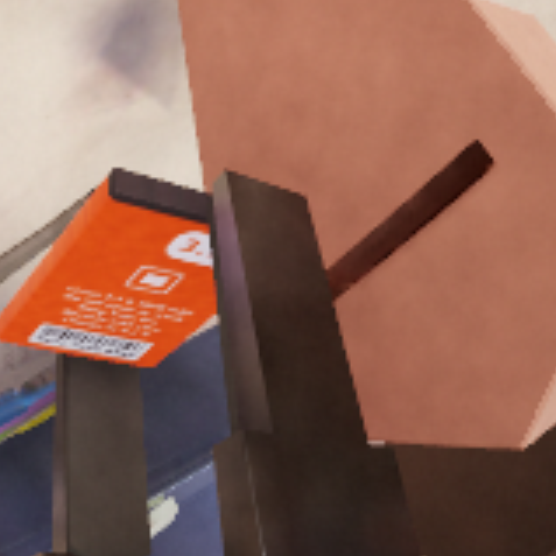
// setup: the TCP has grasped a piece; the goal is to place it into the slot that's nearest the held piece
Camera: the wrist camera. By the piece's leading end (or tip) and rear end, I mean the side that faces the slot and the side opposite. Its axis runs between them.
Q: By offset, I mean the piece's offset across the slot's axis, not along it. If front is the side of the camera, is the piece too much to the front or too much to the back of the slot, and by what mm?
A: Too much to the back, 23.4 mm.
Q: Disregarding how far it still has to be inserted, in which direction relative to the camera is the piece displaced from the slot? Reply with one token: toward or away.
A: away
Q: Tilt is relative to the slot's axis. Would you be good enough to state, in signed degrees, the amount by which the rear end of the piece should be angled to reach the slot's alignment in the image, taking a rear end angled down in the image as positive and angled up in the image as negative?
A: +20°
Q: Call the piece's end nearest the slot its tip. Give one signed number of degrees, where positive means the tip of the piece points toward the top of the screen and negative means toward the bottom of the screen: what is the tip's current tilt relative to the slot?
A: -20
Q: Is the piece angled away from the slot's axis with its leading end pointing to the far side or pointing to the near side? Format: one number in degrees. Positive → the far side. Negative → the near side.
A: -12
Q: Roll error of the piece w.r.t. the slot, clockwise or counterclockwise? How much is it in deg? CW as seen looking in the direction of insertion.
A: clockwise, 3°
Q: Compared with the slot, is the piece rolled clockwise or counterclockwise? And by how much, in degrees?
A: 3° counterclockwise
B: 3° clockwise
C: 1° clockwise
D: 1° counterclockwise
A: B
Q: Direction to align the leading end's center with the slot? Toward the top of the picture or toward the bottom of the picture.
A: up
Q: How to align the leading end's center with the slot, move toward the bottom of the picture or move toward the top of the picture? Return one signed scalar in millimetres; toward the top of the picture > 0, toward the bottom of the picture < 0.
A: 5.5
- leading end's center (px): (217, 301)
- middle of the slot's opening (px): (388, 236)
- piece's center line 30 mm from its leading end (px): (67, 269)
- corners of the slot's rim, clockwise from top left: (295, 295), (477, 137), (496, 164), (310, 320)
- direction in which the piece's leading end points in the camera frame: [0.83, 0.28, 0.49]
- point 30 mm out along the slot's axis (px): (289, 254)
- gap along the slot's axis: 24.9 mm
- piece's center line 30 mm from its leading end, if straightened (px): (87, 326)
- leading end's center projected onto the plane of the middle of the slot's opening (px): (300, 283)
